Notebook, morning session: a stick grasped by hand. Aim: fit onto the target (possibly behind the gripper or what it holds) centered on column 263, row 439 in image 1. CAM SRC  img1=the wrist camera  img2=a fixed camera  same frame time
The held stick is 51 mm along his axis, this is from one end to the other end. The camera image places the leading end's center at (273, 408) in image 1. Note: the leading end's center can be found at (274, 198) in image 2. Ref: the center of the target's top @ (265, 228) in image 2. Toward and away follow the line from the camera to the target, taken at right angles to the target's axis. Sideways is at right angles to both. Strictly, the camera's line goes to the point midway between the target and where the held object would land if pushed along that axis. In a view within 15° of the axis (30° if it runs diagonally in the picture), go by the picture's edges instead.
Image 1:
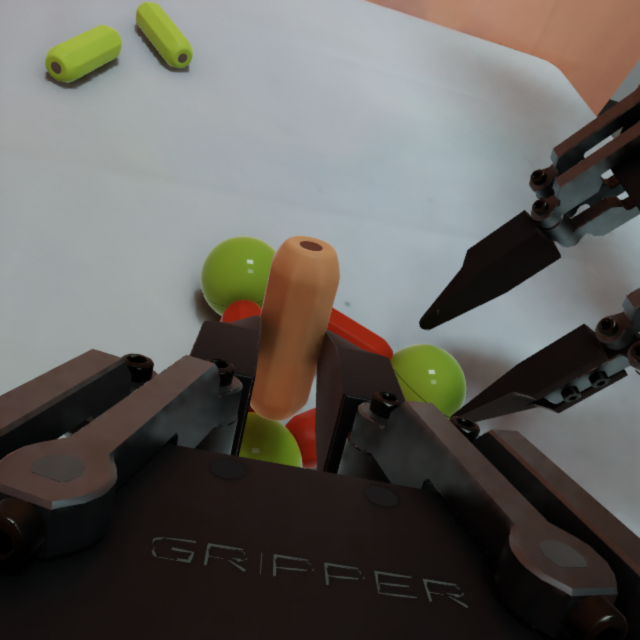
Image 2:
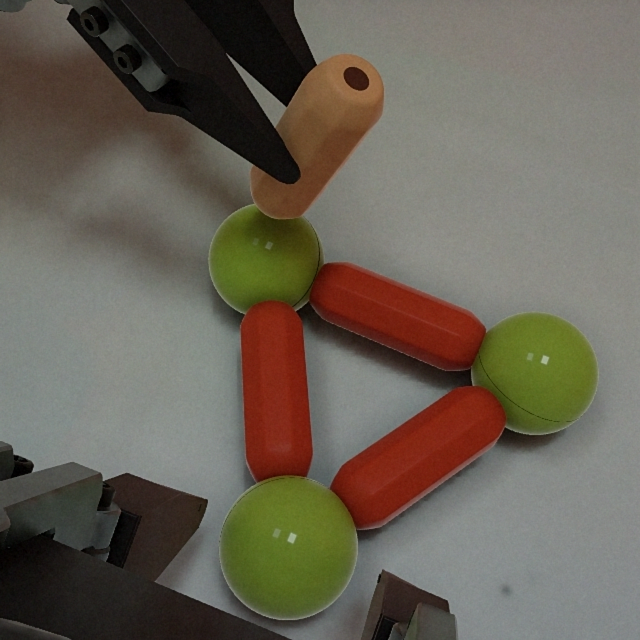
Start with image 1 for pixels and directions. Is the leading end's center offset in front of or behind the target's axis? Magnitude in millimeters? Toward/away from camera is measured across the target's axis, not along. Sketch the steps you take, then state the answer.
Image 1: leading end at (273, 408), target at (263, 439)
Image 2: leading end at (274, 198), target at (265, 228)
Let g be the gap along the axis, d the offset away from image 1's camera, and s the offset to the right in image 1
s ≈ -2.1 mm
In image 1 it looks 9.0 mm out along the axis: 0.57 g + 0.82 d + 0.01 s = 9.0
In image 2 it looks 7.8 mm out along the axis: 0.57 g - 0.68 d - 0.47 s = 7.8
Solving: g = 13.7 mm, d = 1.5 mm
Answer: 1.5 mm behind
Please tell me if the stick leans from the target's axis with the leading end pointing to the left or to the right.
Right
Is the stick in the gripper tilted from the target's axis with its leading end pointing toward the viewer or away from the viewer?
Toward
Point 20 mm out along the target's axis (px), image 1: (284, 403)
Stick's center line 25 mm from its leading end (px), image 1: (290, 333)
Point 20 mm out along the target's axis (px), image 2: (264, 183)
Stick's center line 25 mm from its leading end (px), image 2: (310, 145)
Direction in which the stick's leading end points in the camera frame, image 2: [-0.39, 0.37, 0.85]
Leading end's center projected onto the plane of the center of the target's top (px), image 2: (275, 227)
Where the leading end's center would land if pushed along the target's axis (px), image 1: (259, 432)
